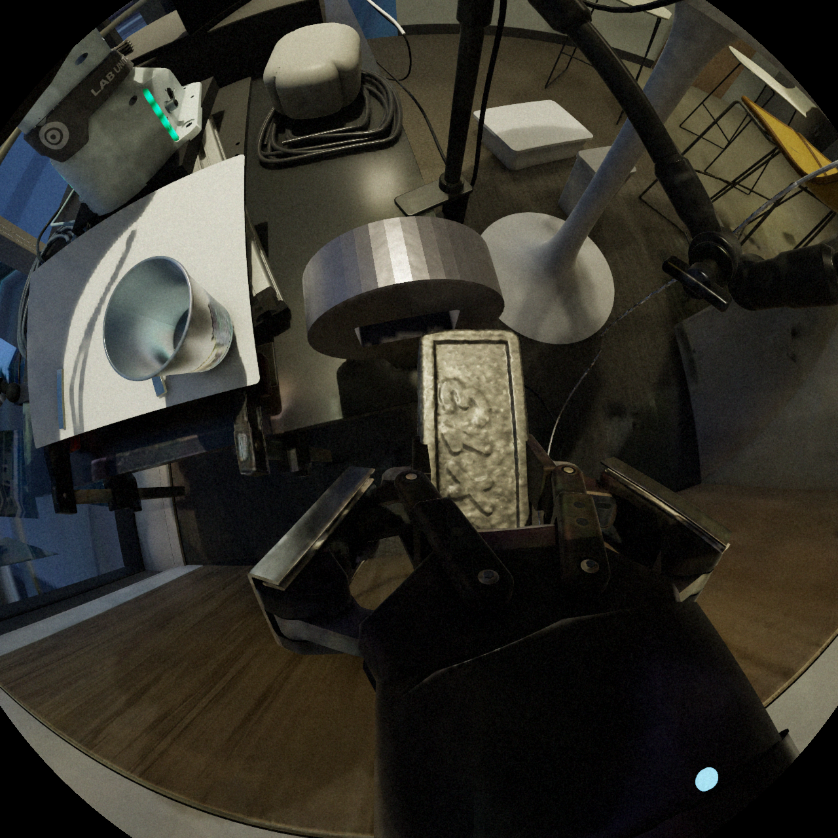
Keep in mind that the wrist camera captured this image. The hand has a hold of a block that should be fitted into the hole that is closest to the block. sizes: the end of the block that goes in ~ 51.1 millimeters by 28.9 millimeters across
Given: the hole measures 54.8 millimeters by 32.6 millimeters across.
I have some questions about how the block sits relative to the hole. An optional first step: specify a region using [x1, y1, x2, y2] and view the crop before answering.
[250, 210, 630, 590]
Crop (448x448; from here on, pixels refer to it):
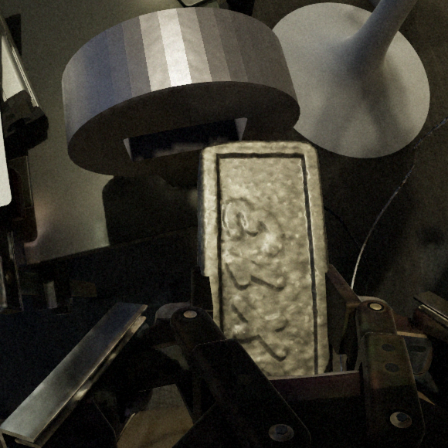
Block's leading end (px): (254, 151)
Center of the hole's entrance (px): (185, 140)
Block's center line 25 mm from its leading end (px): (258, 204)
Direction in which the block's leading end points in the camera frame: [-0.02, -0.98, 0.18]
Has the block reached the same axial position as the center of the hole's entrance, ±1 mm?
No
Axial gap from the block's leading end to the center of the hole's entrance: 11.9 mm
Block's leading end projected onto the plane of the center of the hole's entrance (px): (249, 127)
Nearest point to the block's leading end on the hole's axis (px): (190, 164)
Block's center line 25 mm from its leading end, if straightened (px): (266, 205)
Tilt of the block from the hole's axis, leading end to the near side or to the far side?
Far side
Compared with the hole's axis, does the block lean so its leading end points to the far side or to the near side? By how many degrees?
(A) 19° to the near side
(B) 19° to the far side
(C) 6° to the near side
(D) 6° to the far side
D
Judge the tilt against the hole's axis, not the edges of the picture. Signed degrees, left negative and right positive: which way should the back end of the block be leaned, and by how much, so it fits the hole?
+9°
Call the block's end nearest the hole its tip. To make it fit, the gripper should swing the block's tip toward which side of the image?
Left
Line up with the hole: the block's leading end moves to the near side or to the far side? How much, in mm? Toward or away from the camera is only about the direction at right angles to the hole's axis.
0.2 mm to the far side
